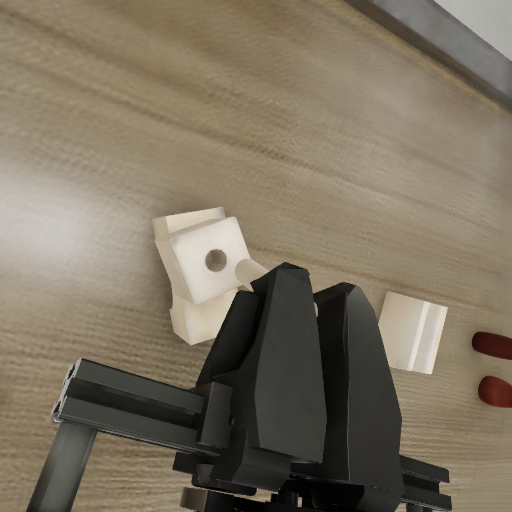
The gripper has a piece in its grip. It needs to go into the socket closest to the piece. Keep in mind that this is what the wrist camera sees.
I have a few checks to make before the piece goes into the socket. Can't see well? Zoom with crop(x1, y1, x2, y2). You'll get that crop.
crop(190, 220, 290, 320)
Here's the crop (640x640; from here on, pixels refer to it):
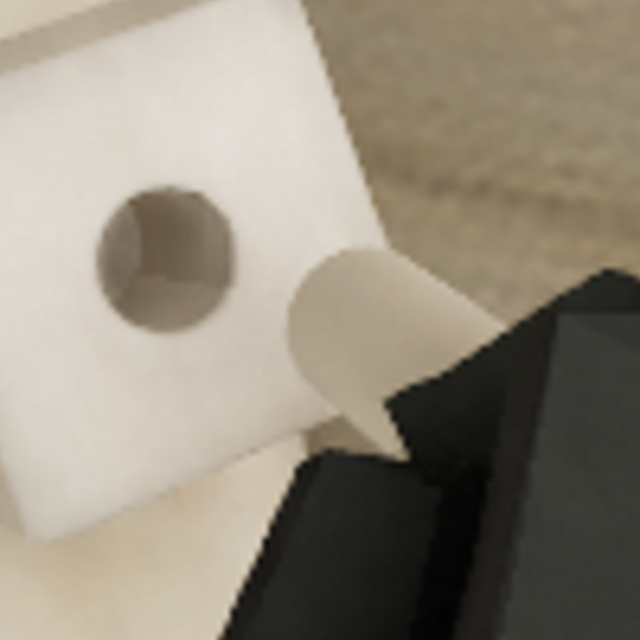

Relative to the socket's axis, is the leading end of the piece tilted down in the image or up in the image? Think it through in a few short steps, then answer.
Leading end at (358, 321)
10 mm back along its center line: (416, 367)
If it were straight, that would be at (436, 335)
The difference has a component of 34.7 px down in the image
At about 18.23 px/mm, that's 34.7 / 18.23 = 1.9 mm
Its back end leans asin(1.9 / 10) = 11° that way, so its leading end points up in the image
Answer: Up

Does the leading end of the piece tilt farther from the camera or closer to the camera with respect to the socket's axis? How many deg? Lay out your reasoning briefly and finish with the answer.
Leading end at (358, 321)
10 mm back along its center line: (416, 367)
If it were straight, that would be at (436, 335)
The difference has a component of 12.3 px closer to the camera
At about 16.21 px/mm, that's 12.3 / 16.21 = 0.8 mm
Its back end leans asin(0.8 / 10) = 5° that way, so its leading end points farther from the camera
Answer: Farther, 5°

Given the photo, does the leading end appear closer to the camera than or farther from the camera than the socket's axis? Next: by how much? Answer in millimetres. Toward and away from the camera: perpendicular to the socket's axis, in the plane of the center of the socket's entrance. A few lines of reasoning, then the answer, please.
Leading end at (358, 321), socket at (169, 260)
Gap along the axis ≈ 19.8 mm
Pushed straight in, it lands at (229, 299)
Its miss has a component of 65.1 px farther from the camera
Scale that way ≈ 14.34 px/mm
Offset = 65.1 / 14.34 = 4.5 mm
Answer: Farther, 4.5 mm
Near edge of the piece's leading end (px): (284, 308)
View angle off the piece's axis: 24°
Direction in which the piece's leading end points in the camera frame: [-0.34, -0.22, 0.91]
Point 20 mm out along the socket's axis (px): (294, 279)
